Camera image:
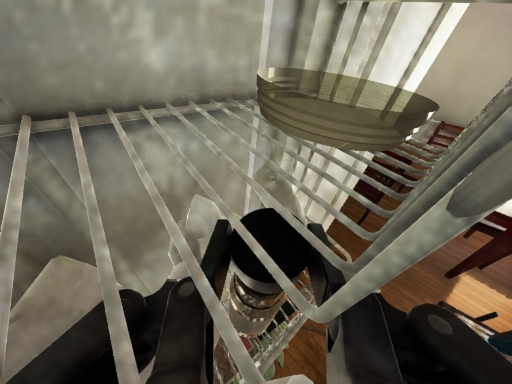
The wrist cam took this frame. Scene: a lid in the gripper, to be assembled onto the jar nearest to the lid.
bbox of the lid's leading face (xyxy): [232, 223, 305, 293]
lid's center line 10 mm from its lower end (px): (269, 246)

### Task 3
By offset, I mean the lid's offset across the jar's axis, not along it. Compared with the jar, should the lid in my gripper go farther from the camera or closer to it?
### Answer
It should go farther from the camera.

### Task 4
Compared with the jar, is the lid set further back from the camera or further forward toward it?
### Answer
Further forward
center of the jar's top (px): (262, 270)
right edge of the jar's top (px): (288, 279)
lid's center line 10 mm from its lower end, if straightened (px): (271, 245)
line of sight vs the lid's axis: 25 deg

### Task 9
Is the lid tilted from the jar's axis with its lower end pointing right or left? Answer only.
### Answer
right
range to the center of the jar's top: 14.0 cm
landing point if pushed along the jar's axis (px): (263, 273)
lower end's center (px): (268, 253)

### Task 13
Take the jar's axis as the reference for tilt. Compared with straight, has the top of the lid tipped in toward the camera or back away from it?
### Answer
It has tipped 7 degrees in toward the camera.
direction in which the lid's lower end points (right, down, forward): [0.02, 0.69, 0.72]
